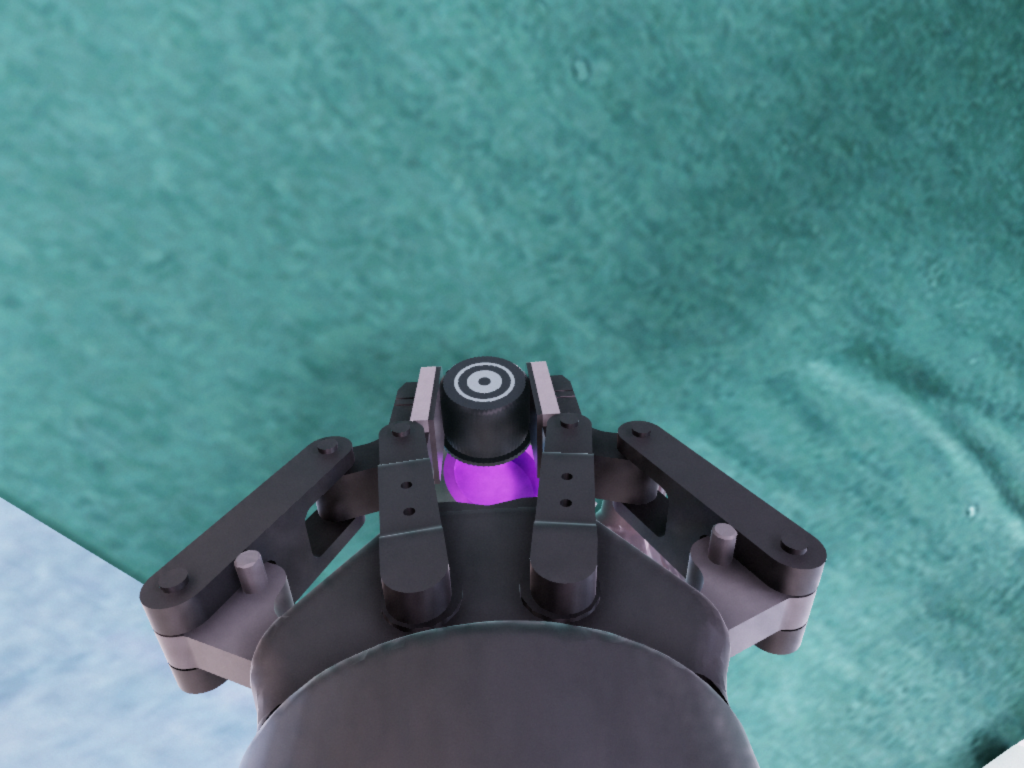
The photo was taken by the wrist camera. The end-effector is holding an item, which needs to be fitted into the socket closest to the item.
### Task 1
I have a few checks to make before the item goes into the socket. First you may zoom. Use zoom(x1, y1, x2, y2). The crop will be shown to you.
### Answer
zoom(340, 330, 570, 560)
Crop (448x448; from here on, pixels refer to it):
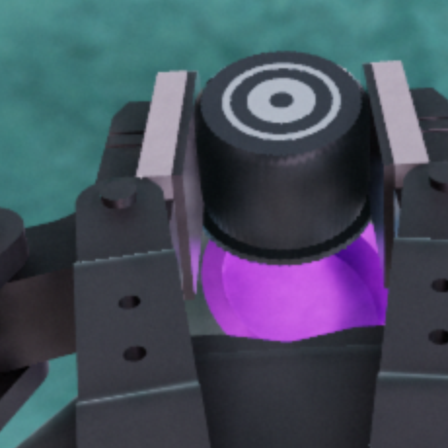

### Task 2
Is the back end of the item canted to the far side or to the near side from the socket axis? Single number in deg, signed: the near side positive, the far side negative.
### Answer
-2.5

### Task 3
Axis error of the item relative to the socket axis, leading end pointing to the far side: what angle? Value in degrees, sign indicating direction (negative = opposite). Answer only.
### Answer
-2.5

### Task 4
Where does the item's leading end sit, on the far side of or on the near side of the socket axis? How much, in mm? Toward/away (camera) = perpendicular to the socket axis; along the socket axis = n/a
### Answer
3.2 mm to the near side

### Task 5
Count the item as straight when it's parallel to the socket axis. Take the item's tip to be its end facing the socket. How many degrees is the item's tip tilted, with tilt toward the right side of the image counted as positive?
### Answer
14.3°

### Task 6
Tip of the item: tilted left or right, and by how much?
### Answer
Right by 14.3°
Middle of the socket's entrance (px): (307,280)
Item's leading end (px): (285,197)
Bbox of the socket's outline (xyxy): [222, 211, 390, 356]
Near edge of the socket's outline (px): (284,350)
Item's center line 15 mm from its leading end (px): (282,132)
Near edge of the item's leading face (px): (259,264)
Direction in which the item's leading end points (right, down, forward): [0.00, 0.76, 0.65]
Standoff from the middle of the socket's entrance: 24.7 mm
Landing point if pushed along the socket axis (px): (259,278)
